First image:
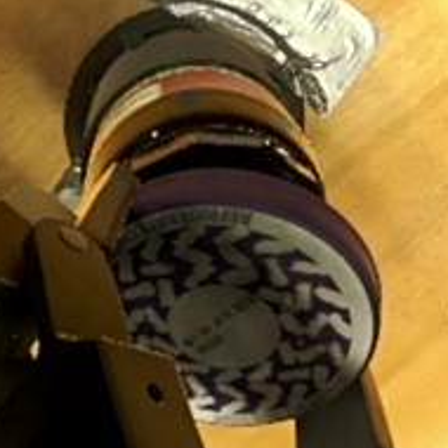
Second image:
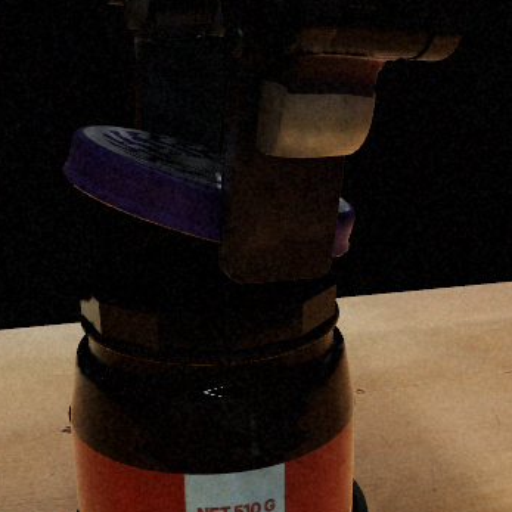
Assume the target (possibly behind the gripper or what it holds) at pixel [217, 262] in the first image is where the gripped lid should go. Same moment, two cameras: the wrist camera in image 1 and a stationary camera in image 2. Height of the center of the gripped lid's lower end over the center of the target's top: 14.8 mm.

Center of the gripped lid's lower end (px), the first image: [228, 302]
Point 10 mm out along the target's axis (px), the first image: [221, 282]
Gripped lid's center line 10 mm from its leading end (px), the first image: [222, 333]
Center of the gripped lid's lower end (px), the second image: [210, 208]
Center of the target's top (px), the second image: [211, 271]
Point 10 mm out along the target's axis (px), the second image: [209, 230]
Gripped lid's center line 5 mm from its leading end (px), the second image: [216, 187]
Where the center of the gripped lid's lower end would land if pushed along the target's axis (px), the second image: [212, 268]
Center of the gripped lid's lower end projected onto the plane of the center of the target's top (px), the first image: [221, 270]

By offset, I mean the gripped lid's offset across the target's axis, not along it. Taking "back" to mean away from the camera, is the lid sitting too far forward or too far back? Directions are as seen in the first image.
too far back

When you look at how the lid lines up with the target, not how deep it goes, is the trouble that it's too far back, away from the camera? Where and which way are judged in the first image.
Yes

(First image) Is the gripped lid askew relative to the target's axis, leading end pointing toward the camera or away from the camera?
Toward

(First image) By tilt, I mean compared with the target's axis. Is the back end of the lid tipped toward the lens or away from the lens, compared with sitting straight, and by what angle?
Away from the lens, 8°

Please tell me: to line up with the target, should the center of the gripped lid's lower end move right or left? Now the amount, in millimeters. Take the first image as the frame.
0.5 mm left

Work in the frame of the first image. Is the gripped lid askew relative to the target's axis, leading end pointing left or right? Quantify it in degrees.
15° right

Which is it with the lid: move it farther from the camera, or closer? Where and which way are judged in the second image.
Move it closer to the camera, 2.5 mm.

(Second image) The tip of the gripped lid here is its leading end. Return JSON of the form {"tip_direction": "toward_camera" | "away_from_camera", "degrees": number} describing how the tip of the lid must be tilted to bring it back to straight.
{"tip_direction": "away_from_camera", "degrees": 2}

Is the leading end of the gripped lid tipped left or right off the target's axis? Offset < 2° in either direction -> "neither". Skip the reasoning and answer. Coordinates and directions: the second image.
Left
